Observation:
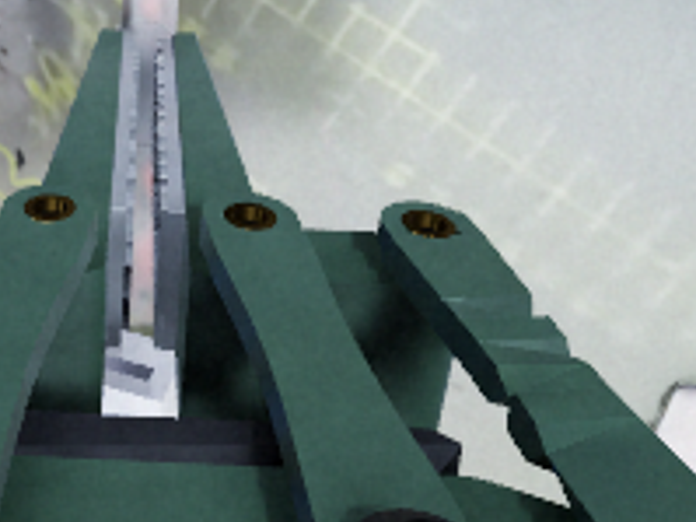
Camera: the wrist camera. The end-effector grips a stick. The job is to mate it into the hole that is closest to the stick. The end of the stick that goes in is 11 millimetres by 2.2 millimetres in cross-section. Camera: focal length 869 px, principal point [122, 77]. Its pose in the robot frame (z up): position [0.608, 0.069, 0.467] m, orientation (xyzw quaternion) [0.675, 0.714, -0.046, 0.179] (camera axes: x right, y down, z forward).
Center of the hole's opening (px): [125, 367]
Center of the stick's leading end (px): [134, 324]
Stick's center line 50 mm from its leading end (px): [143, 126]
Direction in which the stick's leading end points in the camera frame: [-0.03, 0.92, 0.38]
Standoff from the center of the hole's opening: 16 mm
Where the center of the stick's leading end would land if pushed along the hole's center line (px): [132, 380]
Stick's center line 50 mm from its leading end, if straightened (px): [141, 128]
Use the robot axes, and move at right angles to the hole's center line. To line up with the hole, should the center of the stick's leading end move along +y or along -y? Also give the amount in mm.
-y, 3 mm
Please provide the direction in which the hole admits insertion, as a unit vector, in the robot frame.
[0.98, -0.07, -0.20]
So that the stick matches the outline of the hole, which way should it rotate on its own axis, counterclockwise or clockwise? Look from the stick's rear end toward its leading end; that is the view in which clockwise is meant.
Clockwise
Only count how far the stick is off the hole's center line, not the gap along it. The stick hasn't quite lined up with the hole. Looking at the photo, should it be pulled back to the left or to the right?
It should be pulled back to the left.
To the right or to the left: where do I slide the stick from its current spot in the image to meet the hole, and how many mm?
To the left, 2 mm
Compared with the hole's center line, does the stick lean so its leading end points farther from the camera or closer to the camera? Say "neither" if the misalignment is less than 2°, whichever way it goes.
neither
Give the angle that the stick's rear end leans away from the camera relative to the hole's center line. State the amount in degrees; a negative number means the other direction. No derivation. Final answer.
1
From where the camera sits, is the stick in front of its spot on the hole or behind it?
in front
